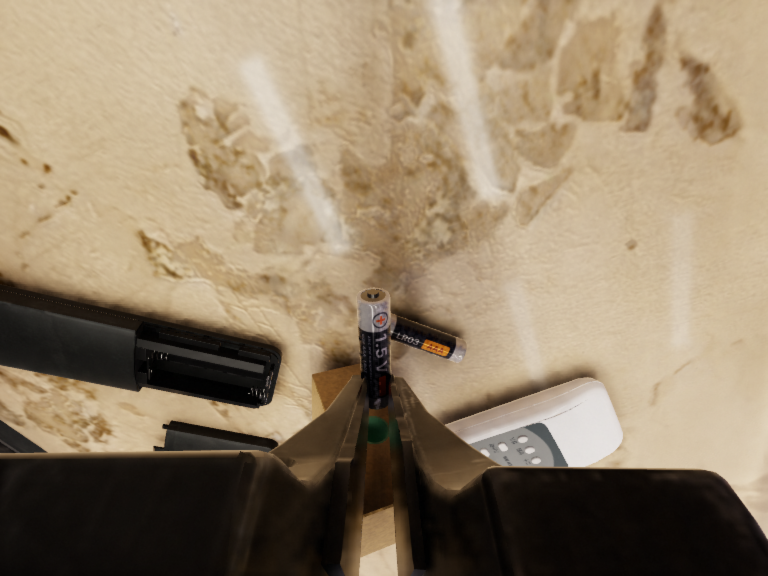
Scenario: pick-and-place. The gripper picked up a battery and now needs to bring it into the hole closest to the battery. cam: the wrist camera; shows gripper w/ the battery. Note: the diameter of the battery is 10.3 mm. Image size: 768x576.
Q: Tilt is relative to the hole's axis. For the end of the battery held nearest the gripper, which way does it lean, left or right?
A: left
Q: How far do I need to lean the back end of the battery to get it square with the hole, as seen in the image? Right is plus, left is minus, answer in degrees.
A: 7°
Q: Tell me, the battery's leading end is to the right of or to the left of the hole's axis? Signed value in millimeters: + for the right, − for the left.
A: 0
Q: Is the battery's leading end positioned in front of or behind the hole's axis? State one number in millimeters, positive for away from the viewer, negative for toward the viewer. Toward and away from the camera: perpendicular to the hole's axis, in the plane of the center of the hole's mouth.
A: 0
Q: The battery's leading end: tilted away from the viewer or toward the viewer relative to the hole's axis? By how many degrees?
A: Toward, 4°
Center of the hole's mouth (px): (373, 429)
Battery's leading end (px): (376, 399)
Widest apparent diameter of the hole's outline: 29 px
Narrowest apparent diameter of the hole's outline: 25 px
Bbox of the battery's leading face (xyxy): [362, 389, 391, 410]
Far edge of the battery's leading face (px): (378, 389)
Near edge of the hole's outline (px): (372, 442)
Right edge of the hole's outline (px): (388, 431)
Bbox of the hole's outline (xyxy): [359, 417, 388, 442]
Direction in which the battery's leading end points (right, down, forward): [0.02, 0.87, 0.50]
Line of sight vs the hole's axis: 36°
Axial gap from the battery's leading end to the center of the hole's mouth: 17 mm
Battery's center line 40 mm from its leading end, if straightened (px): (388, 310)
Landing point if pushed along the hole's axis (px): (373, 428)
